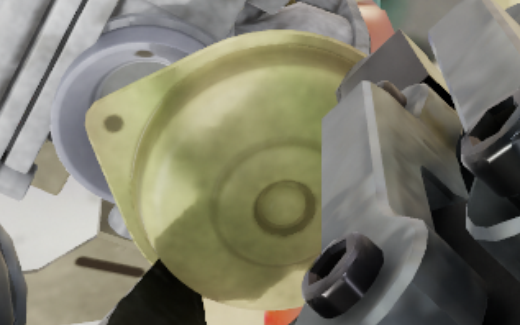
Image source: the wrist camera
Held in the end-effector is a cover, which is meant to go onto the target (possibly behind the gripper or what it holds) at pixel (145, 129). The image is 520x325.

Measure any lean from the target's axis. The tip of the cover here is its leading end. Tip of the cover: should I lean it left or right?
Right.
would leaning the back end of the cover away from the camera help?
yes
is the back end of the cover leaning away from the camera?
no
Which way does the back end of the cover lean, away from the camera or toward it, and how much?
Toward the camera, 2 degrees.
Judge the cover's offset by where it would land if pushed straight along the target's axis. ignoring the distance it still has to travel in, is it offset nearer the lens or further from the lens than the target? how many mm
further from the lens, 1 mm
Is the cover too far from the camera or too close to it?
Too far from the camera, by 1 mm.
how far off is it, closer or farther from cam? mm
farther, 1 mm
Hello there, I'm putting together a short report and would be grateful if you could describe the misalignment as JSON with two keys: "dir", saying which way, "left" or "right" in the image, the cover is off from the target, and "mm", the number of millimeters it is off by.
{"dir": "right", "mm": 22}
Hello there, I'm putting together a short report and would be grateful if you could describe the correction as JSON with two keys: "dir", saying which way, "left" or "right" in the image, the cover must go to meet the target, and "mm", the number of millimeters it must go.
{"dir": "left", "mm": 22}
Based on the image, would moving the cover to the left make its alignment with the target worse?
No
